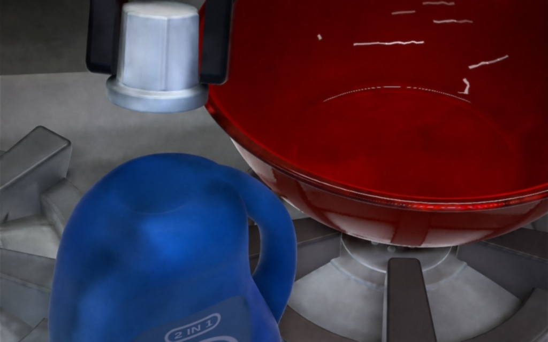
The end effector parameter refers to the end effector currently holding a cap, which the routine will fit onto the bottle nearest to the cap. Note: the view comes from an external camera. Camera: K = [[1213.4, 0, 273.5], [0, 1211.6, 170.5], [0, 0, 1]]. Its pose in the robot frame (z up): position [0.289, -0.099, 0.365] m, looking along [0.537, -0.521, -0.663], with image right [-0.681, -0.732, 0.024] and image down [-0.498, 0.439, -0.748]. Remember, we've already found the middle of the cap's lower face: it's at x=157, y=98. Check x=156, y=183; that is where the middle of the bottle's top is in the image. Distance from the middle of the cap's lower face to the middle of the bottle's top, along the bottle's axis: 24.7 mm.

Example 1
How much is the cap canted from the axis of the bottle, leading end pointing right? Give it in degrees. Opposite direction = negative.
-5
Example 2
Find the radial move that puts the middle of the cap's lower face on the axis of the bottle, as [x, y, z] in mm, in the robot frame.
[-3.3, 4.2, 0.0]
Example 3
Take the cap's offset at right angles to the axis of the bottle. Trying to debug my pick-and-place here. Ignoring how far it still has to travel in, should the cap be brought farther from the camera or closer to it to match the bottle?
Closer
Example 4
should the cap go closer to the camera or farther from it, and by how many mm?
closer to the camera, 5.1 mm
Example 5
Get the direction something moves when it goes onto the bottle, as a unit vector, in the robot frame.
[0.00, 0.00, -1.00]
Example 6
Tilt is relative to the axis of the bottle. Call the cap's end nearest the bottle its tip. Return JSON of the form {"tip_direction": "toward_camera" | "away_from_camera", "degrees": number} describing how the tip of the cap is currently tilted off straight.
{"tip_direction": "toward_camera", "degrees": 21}
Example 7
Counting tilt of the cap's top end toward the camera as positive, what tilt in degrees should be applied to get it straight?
21°
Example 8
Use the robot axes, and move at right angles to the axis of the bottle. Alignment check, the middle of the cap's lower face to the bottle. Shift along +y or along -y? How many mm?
+y, 4.2 mm
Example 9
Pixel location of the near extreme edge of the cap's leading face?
x=159, y=114
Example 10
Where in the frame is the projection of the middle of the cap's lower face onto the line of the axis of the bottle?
x=152, y=111
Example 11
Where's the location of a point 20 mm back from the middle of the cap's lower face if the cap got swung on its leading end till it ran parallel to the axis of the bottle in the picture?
x=153, y=34
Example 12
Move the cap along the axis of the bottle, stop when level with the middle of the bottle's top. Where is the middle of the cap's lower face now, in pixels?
x=160, y=170
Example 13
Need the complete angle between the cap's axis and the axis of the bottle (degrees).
21°
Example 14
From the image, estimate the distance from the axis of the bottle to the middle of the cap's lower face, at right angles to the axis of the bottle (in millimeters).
5.3 mm
